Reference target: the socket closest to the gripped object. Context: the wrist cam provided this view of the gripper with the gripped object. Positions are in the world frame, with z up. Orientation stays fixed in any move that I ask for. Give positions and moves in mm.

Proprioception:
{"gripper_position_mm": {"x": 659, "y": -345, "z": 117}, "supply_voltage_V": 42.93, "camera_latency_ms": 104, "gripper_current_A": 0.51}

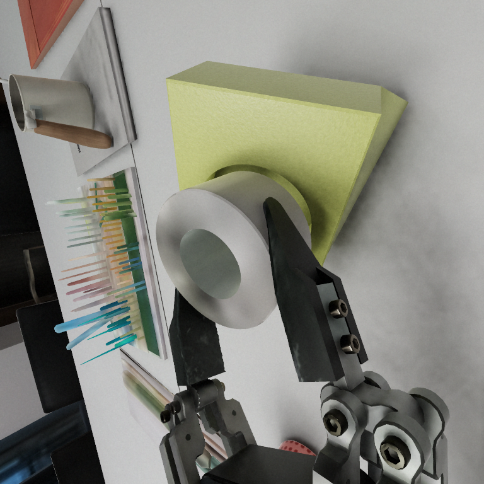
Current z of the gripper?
117 mm
